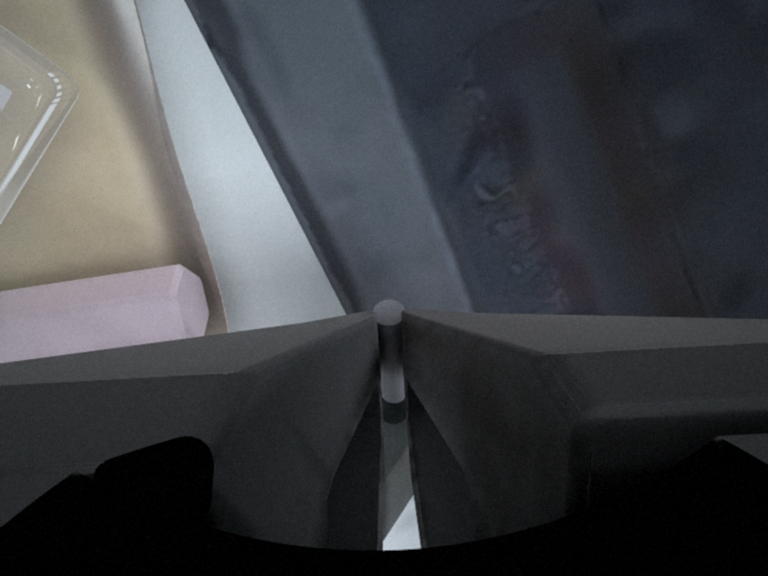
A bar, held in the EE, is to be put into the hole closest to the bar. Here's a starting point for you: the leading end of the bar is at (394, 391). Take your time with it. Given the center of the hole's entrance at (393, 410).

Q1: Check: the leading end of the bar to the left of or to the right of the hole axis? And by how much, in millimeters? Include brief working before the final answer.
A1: Leading end at (394, 391), hole at (393, 410)
Gap along the axis ≈ 4.8 mm
Pushed straight in, it lands at (395, 402)
Its miss has a component of 2.0 px right
Scale that way ≈ 5.02 px/mm
Offset = 2.0 / 5.02 = 0.4 mm
Final answer: Right, 0.4 mm
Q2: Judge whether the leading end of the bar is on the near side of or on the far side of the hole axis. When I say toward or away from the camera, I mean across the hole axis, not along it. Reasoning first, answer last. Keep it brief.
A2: Leading end at (394, 391), hole at (393, 410)
Gap along the axis ≈ 4.8 mm
Pushed straight in, it lands at (395, 402)
Its miss has a component of 7.9 px to the far side
Scale that way ≈ 4.64 px/mm
Offset = 7.9 / 4.64 = 1.7 mm
Final answer: Far side
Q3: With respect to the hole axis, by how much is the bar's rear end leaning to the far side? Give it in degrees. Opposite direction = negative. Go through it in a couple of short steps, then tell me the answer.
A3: If it were straight, the bar would be seen about 27° from end-on
It's seen about 27° from end-on
Its rear end leans 27 - 27 = 0°
Final answer: 0
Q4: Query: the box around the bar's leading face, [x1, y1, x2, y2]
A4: [380, 379, 407, 403]
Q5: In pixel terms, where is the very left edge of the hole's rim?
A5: (379, 411)
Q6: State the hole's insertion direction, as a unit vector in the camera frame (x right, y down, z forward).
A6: [0.06, 0.60, 0.80]
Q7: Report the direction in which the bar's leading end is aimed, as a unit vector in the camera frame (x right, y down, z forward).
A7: [0.05, 0.61, 0.79]
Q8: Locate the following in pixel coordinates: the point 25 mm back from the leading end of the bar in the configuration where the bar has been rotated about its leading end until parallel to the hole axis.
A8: (387, 319)
